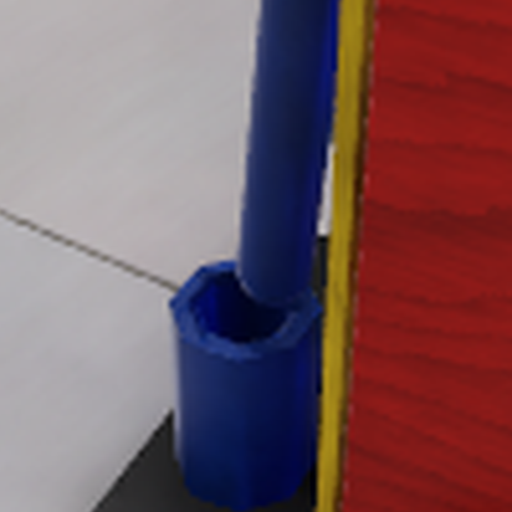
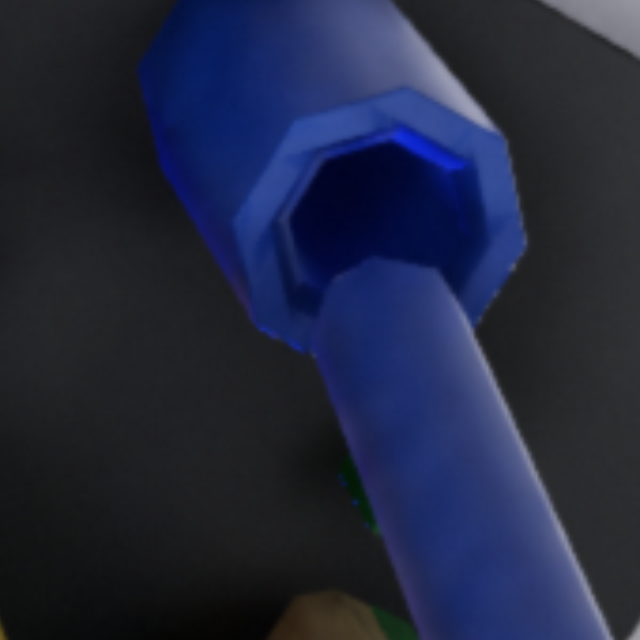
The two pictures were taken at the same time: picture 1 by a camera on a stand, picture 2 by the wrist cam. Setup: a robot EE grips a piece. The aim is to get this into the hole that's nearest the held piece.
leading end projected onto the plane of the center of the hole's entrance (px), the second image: (363, 285)
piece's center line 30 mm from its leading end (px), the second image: (475, 539)
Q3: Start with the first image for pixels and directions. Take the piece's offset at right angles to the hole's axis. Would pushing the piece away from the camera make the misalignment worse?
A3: No
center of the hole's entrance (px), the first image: (246, 304)
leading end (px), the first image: (273, 286)
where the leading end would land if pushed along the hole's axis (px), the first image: (272, 308)
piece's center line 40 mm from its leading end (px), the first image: (302, 30)
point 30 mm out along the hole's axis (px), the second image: (513, 422)
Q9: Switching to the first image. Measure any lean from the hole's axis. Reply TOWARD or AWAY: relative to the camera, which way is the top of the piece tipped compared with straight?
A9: TOWARD
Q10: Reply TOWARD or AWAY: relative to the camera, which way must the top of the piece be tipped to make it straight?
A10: AWAY
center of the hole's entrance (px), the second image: (381, 234)
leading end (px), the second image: (379, 307)
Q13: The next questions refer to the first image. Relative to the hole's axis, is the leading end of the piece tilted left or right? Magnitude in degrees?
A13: left, 4°
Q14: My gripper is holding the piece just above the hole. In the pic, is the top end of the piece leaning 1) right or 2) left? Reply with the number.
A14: 1
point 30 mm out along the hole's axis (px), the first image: (245, 115)
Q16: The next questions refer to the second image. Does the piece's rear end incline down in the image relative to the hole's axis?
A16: yes
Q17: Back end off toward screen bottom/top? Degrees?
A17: Toward screen bottom, 4°
